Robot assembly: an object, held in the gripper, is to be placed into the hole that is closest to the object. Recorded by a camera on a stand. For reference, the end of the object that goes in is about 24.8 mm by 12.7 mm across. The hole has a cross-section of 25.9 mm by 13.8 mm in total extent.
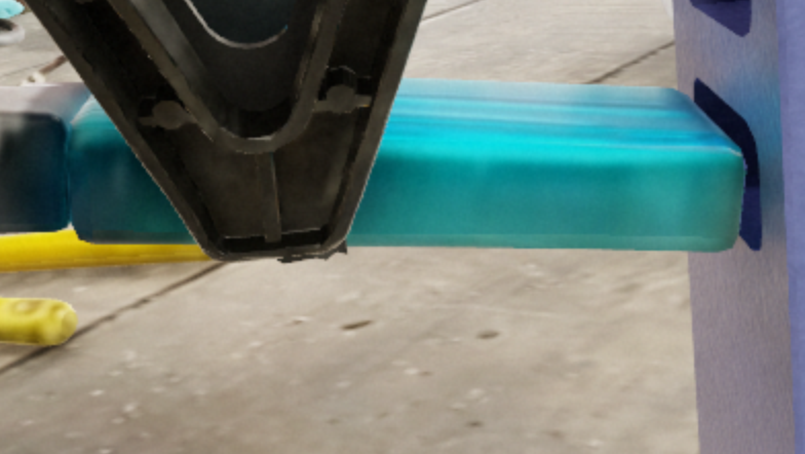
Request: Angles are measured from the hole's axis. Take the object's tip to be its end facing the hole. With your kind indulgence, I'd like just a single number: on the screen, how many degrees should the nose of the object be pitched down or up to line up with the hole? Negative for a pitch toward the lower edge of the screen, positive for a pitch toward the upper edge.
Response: +6°

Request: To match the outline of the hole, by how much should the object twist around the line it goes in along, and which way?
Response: Anticlockwise, 2°.

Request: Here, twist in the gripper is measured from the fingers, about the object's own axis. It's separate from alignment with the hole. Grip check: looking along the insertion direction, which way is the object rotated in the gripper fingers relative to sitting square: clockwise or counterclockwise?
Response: Counterclockwise

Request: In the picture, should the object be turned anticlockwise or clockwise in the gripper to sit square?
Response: clockwise

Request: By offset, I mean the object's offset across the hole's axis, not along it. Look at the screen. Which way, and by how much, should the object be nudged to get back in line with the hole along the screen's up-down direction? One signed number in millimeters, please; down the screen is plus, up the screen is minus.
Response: -0.7 mm

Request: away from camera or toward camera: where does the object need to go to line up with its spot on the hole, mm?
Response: away from camera, 1.5 mm

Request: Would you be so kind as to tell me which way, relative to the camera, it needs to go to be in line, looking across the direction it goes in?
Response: Away from the camera

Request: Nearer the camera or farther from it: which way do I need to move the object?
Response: Farther from it.

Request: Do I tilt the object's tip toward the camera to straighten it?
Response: Yes.

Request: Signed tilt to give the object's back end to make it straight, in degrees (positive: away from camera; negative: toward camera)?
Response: +6°
